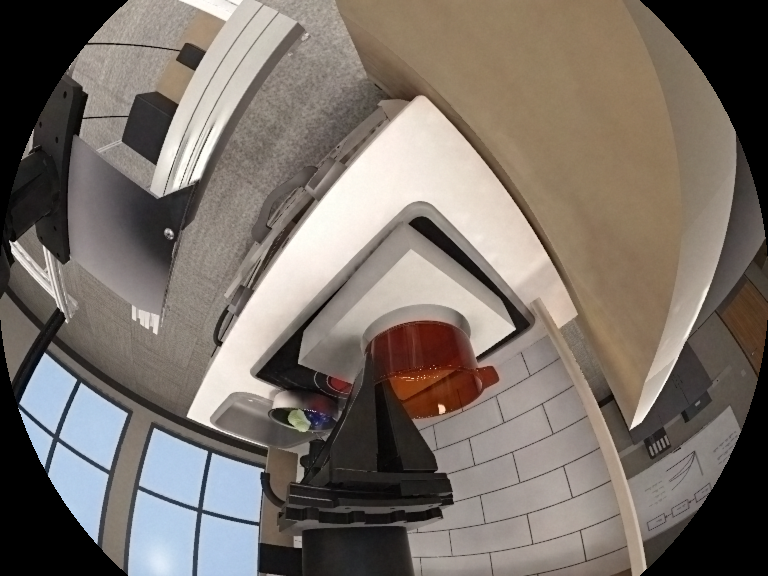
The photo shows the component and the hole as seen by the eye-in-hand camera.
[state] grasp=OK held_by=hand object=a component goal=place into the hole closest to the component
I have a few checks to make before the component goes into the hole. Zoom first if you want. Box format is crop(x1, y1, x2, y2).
crop(300, 230, 480, 410)
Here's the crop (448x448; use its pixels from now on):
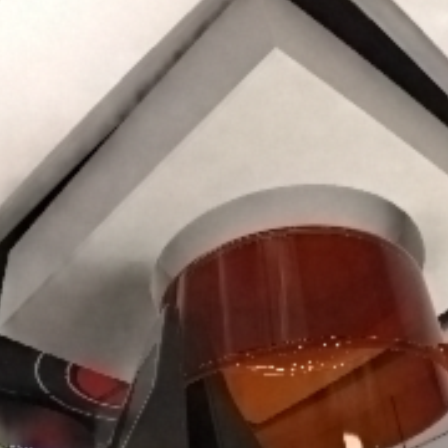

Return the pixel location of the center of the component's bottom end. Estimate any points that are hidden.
[292, 304]

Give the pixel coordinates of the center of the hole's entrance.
[290, 284]

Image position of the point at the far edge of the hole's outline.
[302, 354]

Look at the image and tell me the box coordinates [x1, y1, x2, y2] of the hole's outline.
[151, 184, 424, 357]

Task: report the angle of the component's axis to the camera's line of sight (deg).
57°

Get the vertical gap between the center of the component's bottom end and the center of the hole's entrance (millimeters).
2.8 mm

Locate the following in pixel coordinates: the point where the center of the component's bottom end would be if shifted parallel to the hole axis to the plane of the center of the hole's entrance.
[291, 297]

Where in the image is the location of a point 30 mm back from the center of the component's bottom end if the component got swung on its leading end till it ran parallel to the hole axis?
[306, 390]

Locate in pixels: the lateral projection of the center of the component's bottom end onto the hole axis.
[291, 292]

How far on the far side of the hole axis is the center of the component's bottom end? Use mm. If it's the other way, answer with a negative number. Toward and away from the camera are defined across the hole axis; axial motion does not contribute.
6.5

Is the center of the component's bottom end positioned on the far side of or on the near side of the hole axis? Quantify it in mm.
far side, 6.5 mm

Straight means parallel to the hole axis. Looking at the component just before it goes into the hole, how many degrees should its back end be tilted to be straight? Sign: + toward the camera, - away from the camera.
+2°

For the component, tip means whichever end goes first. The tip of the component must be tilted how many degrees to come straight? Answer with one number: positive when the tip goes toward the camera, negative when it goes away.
-2°
